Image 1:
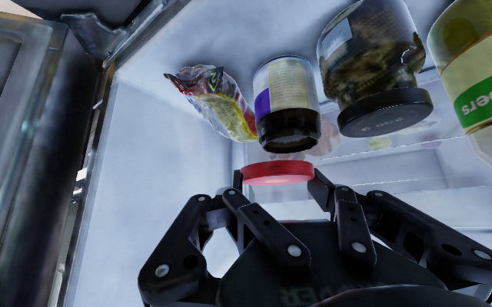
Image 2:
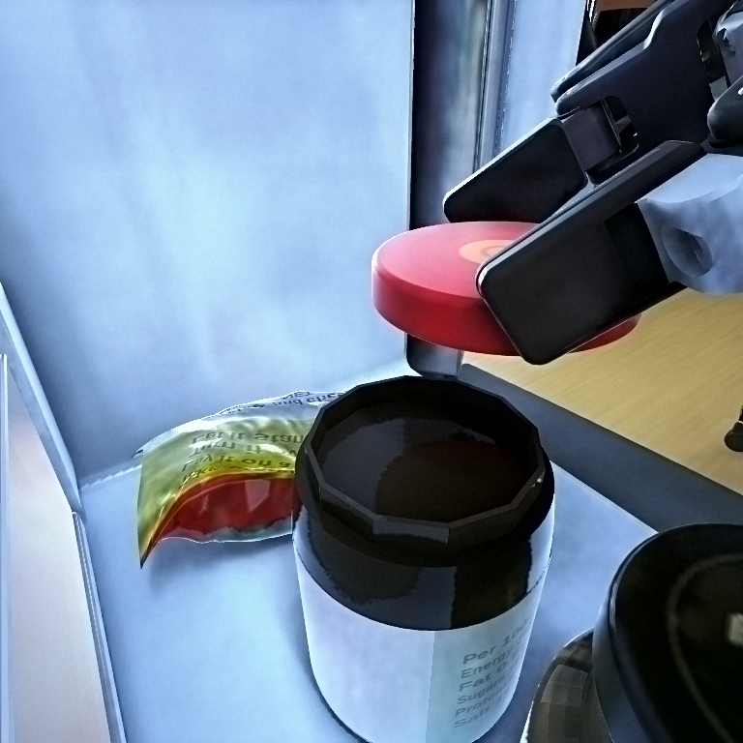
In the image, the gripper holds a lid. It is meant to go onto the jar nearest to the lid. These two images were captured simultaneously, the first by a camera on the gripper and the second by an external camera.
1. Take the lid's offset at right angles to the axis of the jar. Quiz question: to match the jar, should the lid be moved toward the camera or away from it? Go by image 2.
Toward it
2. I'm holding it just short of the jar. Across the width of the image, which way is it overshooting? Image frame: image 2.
To the right.
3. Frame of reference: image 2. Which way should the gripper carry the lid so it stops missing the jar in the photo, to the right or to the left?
It should carry it to the left.
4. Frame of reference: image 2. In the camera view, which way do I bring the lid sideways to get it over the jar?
To the left
